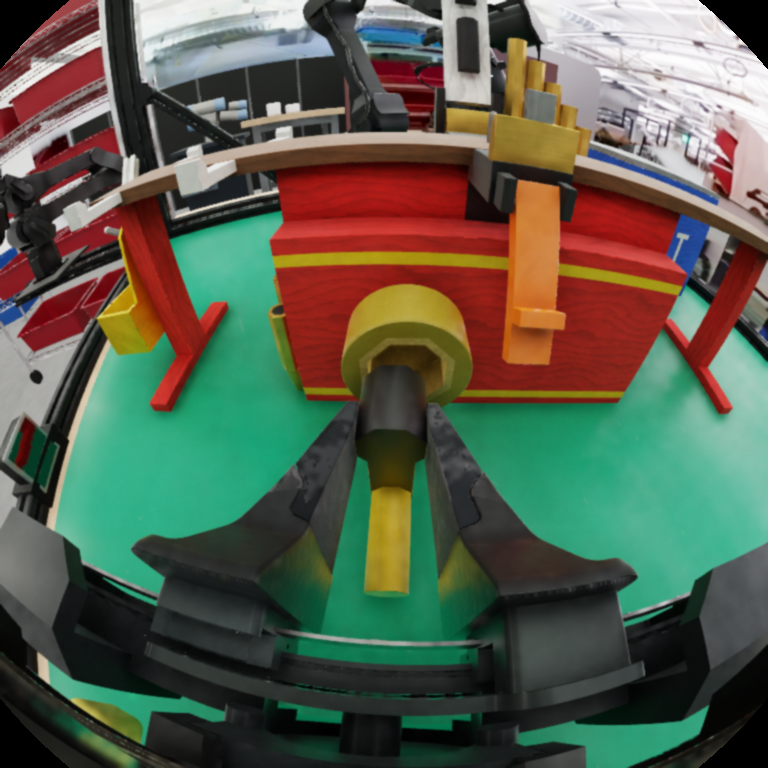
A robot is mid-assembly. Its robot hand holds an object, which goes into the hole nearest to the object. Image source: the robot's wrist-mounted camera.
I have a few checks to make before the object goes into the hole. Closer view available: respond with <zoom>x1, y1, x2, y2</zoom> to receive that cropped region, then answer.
<zoom>210, 240, 600, 630</zoom>
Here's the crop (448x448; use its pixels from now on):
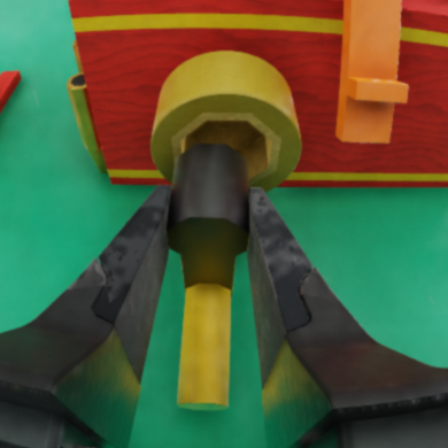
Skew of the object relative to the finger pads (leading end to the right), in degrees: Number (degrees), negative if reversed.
0
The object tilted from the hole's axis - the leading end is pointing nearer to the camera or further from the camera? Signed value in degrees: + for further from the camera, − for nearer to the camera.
0
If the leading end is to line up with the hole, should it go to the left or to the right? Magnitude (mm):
Right, 4.5 mm
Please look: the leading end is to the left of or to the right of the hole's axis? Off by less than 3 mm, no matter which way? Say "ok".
Left
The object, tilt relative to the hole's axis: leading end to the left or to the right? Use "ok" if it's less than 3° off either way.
ok
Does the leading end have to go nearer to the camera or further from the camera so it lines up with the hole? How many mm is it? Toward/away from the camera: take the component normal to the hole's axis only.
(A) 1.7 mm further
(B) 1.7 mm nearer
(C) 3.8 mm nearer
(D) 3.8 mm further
C
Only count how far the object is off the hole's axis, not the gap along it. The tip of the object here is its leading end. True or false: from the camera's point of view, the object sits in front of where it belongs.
False
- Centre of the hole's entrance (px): (226, 154)
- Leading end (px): (211, 168)
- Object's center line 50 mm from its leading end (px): (203, 321)
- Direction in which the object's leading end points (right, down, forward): [0.05, -0.72, 0.69]
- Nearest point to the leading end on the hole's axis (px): (226, 160)
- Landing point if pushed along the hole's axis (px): (211, 162)
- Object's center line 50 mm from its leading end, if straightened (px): (206, 322)
